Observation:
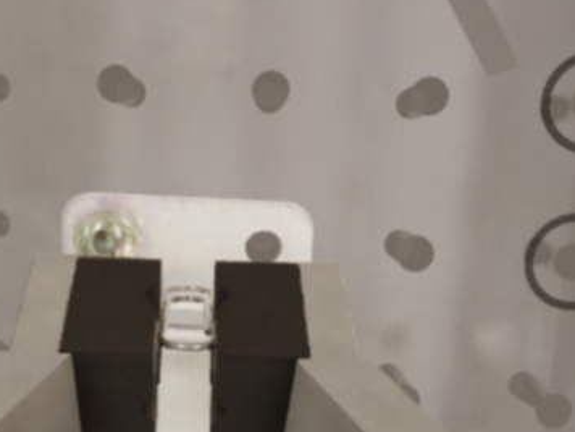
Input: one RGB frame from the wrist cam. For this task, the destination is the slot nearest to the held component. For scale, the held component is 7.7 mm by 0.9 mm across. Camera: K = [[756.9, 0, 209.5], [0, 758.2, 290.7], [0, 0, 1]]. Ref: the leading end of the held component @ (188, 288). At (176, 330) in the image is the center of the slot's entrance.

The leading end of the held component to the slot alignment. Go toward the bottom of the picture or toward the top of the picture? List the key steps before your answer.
Leading end at (188, 288), slot at (176, 330)
Gap along the axis ≈ 3.2 mm
Pushed straight in, it lands at (190, 284)
Its miss has a component of 46.3 px toward the top of the picture
Scale that way ≈ 6.45 px/mm
Offset = 46.3 / 6.45 = 7.2 mm
Final answer: down

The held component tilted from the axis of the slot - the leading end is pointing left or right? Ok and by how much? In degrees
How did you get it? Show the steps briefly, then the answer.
Leading end at (188, 288)
30 mm back along its center line: (185, 337)
If it were straight, that would be at (162, 332)
The difference has a component of 22.9 px right
At about 9.15 px/mm, that's 22.9 / 9.15 = 2.5 mm
Its back end leans asin(2.5 / 30) = 5° that way, so its leading end points left
Final answer: 5 degrees left

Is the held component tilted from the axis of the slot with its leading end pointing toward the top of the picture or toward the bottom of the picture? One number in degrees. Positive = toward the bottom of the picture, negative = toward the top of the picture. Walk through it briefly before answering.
Leading end at (188, 288)
30 mm back along its center line: (185, 337)
If it were straight, that would be at (162, 332)
The difference has a component of 5.2 px toward the bottom of the picture
At about 9.0 px/mm, that's 5.2 / 9.0 = 0.6 mm
Its back end leans asin(0.6 / 30) = 1° that way, so its leading end points toward the top of the picture
Final answer: -1

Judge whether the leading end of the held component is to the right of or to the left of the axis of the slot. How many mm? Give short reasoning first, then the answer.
Leading end at (188, 288), slot at (176, 330)
Gap along the axis ≈ 3.2 mm
Pushed straight in, it lands at (190, 284)
Its miss has a component of 13.5 px right
Scale that way ≈ 6.52 px/mm
Offset = 13.5 / 6.52 = 2.1 mm
Final answer: 2.1 mm right

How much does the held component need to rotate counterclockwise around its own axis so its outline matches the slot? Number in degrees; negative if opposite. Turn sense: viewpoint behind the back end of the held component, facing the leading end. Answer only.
-1

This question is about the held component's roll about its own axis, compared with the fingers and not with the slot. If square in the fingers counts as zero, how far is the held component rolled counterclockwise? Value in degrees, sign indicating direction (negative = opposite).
+1
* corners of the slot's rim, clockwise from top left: (145, 321), (208, 325), (208, 340), (145, 336)
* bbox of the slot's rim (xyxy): [145, 321, 208, 340]
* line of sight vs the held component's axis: 10 degrees
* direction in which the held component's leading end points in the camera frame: [-0.02, -0.18, 0.98]
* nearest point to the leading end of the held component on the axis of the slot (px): (174, 335)
